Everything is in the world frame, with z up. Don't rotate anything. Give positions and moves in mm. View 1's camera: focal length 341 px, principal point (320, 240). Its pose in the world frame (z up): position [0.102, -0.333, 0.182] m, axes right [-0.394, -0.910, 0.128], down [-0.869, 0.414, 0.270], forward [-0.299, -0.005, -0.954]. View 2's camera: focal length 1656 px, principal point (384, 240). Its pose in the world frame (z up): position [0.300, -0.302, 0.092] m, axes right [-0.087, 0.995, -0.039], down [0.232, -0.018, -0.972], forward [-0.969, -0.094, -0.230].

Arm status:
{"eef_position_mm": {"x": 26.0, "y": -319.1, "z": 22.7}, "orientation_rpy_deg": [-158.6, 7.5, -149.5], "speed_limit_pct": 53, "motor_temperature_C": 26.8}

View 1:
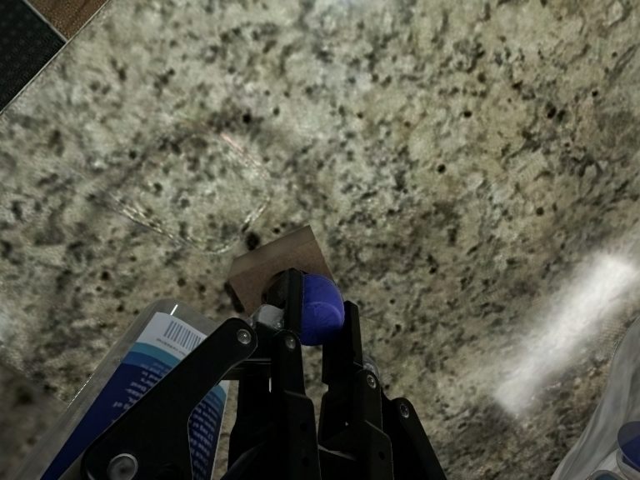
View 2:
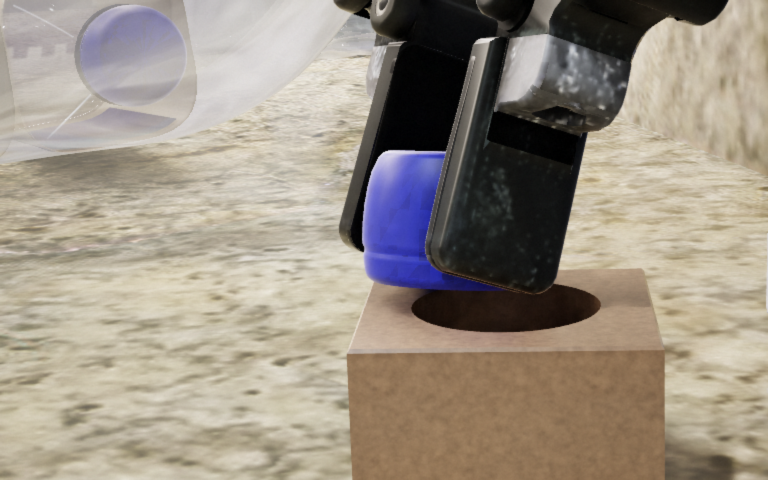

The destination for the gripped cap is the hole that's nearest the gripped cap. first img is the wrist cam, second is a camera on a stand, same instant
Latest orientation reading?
[-158.6, 7.5, -149.5]

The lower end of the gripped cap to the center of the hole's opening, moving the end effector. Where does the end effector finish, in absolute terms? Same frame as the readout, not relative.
{"x": 28.2, "y": -310.0, "z": 19.5}
